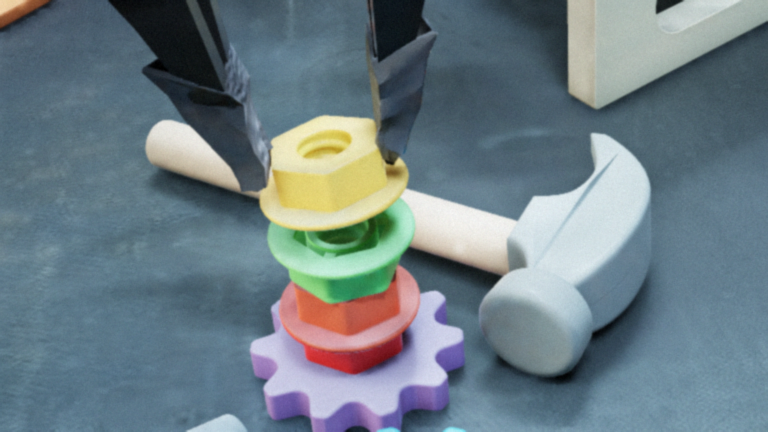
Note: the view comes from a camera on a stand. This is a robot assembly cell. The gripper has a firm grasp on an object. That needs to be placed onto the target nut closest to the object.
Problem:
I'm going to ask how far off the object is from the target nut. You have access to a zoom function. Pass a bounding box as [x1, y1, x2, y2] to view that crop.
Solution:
[220, 100, 490, 370]
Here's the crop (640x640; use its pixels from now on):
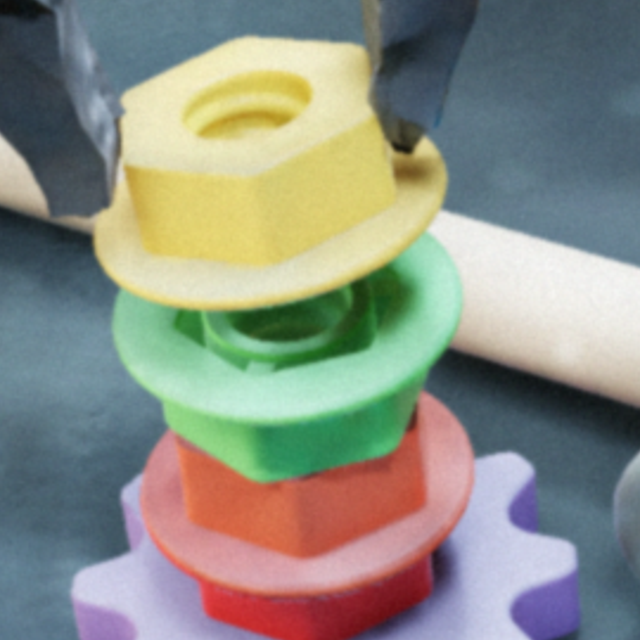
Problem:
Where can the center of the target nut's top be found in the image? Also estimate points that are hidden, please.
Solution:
(286, 298)
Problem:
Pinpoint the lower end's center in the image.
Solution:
(271, 214)
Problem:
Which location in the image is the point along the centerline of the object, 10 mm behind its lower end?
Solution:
(250, 125)
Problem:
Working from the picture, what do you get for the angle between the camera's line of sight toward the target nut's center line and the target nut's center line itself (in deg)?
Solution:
51°
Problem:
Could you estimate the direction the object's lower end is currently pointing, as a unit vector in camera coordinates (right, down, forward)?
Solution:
[0.18, 0.83, 0.52]
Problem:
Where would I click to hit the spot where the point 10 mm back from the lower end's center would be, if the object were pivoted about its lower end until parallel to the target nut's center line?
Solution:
(260, 130)
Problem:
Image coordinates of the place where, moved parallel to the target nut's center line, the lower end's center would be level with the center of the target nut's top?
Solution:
(283, 300)
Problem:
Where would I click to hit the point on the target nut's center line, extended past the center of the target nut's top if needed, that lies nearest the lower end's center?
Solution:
(275, 211)
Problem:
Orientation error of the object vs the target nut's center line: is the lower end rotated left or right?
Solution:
right
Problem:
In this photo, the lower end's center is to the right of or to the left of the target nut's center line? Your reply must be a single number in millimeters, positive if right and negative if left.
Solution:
0
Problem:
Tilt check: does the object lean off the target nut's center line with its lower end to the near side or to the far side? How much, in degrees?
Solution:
near side, 7°
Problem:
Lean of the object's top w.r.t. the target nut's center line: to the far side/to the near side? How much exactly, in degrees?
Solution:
far side, 7°
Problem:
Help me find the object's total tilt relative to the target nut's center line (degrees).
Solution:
8°
